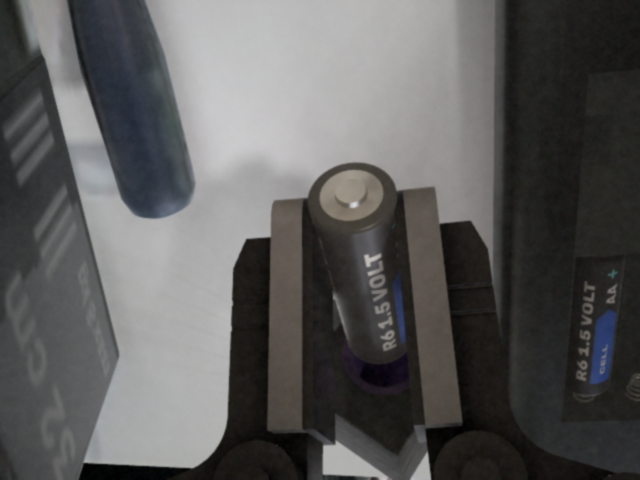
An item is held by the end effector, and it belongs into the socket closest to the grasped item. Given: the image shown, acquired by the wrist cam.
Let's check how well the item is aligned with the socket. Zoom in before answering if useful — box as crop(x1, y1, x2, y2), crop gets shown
crop(250, 210, 520, 480)
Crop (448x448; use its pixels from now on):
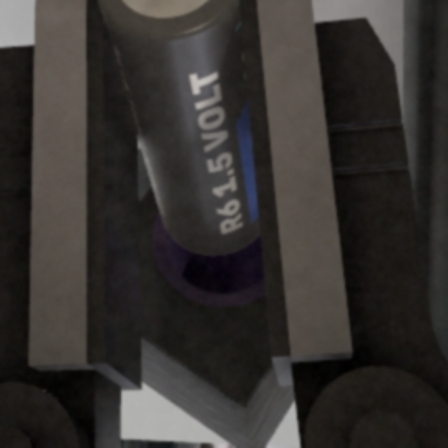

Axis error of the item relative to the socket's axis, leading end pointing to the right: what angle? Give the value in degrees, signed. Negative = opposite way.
1

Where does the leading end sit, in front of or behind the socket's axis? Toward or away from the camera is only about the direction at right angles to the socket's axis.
behind

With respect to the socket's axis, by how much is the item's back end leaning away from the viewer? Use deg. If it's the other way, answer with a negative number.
6
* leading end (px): [215, 207]
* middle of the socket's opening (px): [222, 237]
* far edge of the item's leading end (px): [207, 159]
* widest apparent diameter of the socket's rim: 115 px
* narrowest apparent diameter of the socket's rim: 110 px
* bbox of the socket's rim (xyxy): [165, 183, 281, 293]
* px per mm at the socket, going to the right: 7.7
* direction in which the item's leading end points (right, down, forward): [0.16, 0.56, 0.81]
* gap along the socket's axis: 5 mm
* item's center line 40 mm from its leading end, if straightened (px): [189, 62]
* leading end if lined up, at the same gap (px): [220, 224]
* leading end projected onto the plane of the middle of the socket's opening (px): [217, 219]
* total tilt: 6 degrees
